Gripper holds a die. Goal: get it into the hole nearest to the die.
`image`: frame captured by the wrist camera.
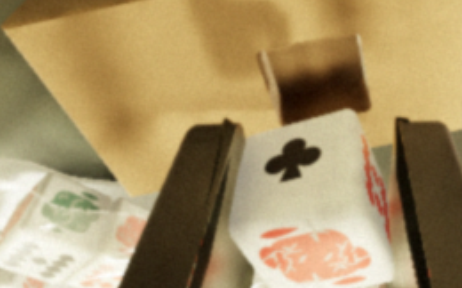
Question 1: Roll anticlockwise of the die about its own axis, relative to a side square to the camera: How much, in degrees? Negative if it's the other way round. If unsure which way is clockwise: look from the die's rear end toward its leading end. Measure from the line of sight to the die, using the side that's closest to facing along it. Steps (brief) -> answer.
Across its leading end, its midline runs from (267, 174) to (372, 146)
Square to the camera, that would run from (262, 158) to (374, 163)
So it's rolled about 23° anticlockwise
Final answer: 23

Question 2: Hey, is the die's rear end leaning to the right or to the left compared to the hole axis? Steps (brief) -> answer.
Leading end at (318, 161)
10 mm back along its center line: (315, 216)
If it were straight, that would be at (324, 220)
The difference has a component of 8.8 px to the left
At about 8.11 px/mm, that's 8.8 / 8.11 = 1.1 mm
Its rear end leans asin(1.1 / 10) = 6° that way, so its leading end points to the right
Final answer: left

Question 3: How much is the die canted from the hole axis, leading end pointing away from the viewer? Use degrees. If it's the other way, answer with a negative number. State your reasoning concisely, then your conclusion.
If it were straight, the die would be seen about 47° from end-on
It's seen about 43° from end-on
Its rear end leans 47 - 43 = 4° toward the viewer, so its leading end points away from the viewer
Final answer: 4

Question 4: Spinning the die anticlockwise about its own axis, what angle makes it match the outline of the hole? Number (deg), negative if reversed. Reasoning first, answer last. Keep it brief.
Across its leading end, its midline runs from (267, 174) to (372, 146)
Matched to the hole, that would run from (264, 168) to (374, 153)
So it's rolled about 9° anticlockwise
Final answer: -9

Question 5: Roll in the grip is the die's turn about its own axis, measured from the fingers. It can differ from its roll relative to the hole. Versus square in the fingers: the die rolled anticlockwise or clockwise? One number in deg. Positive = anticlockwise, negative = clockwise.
19

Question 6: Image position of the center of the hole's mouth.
(317, 83)

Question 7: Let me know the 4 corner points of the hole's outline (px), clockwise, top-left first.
(253, 52), (359, 29), (372, 110), (281, 129)

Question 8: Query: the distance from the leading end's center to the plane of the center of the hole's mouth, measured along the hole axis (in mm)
17.7 mm

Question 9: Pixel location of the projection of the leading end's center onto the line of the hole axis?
(326, 158)

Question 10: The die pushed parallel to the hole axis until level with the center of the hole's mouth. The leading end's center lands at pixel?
(310, 85)
